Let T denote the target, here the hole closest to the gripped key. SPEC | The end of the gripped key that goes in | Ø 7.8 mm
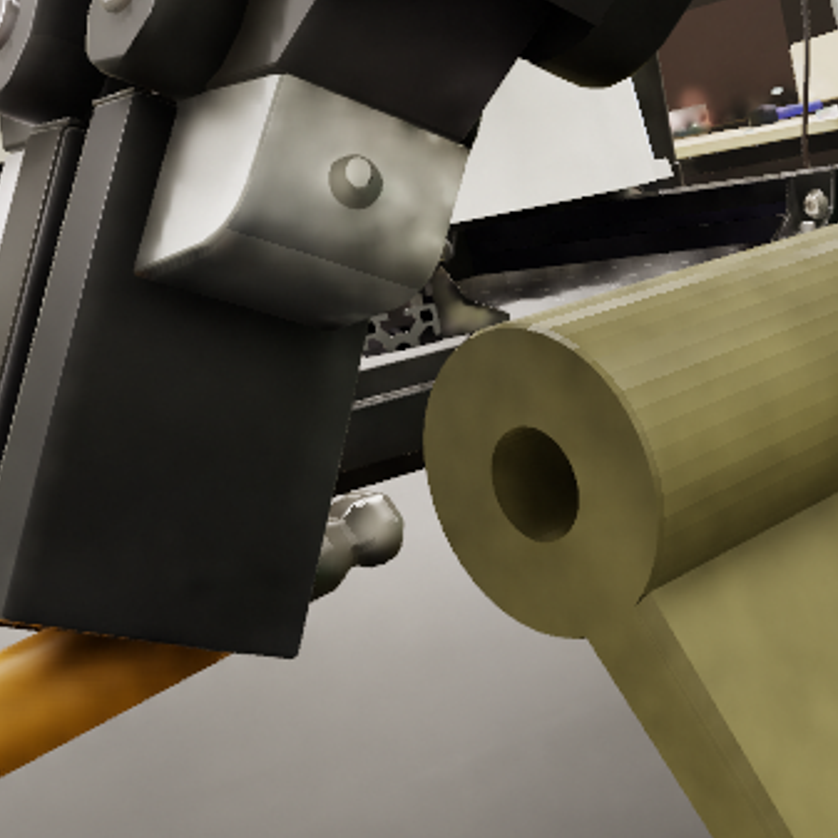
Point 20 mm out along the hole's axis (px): (356, 558)
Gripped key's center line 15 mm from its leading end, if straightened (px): (230, 580)
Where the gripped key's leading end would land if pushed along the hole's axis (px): (525, 462)
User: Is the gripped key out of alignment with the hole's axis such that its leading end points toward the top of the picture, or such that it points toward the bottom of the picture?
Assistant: Up
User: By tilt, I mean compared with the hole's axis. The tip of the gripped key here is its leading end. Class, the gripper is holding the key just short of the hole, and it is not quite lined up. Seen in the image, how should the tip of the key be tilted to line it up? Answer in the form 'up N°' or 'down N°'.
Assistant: down 4°
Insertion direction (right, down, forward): [0.59, -0.20, 0.78]
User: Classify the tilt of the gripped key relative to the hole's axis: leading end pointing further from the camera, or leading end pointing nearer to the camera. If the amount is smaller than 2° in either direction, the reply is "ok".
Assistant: Nearer
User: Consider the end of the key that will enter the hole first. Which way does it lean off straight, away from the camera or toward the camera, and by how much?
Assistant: Toward the camera, 6°
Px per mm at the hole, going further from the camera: 7.5
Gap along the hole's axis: 15.9 mm
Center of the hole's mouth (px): (534, 484)
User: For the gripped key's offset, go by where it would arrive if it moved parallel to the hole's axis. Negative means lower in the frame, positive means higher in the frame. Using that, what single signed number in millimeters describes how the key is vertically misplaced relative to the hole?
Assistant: +2.1 mm
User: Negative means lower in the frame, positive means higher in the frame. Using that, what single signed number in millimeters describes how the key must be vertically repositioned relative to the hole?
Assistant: -2.1 mm
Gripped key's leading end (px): (387, 518)
